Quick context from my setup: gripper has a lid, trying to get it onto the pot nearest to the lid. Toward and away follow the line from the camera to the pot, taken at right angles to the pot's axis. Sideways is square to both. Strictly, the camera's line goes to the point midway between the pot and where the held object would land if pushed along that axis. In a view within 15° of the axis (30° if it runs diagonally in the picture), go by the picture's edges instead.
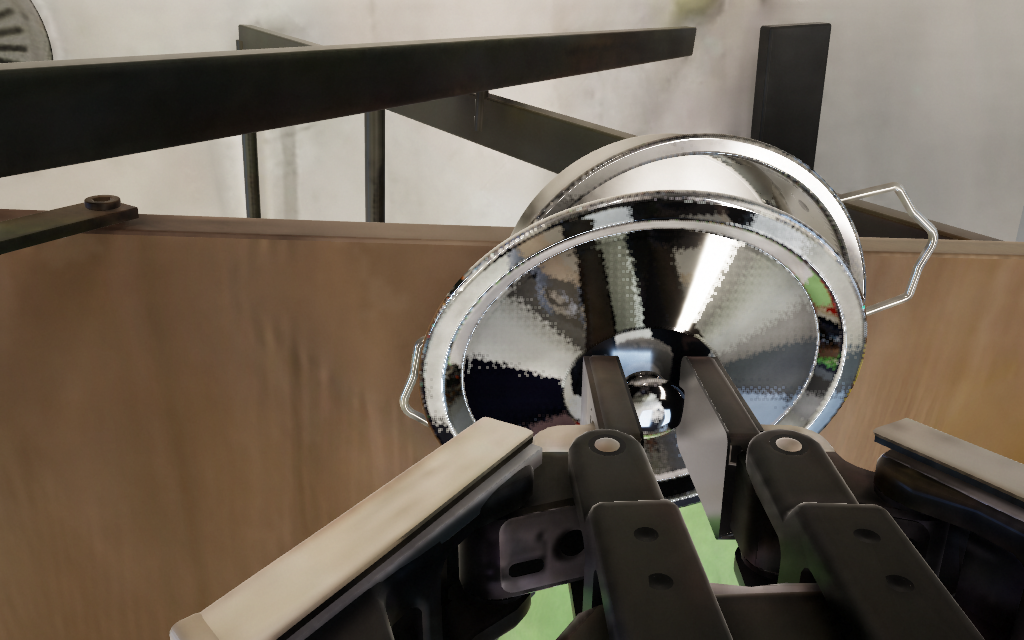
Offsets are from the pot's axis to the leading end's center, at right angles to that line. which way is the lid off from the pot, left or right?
left
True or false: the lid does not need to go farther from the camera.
False
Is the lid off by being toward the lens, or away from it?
Toward the lens, 11.5 mm.
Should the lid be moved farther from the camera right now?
Yes
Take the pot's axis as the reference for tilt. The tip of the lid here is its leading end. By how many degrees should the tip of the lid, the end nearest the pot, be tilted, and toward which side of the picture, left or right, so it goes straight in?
14° to the left
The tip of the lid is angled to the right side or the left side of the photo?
It is angled to the right side.
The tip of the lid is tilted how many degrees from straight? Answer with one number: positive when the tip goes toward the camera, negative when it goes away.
+11°
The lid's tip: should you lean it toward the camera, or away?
away
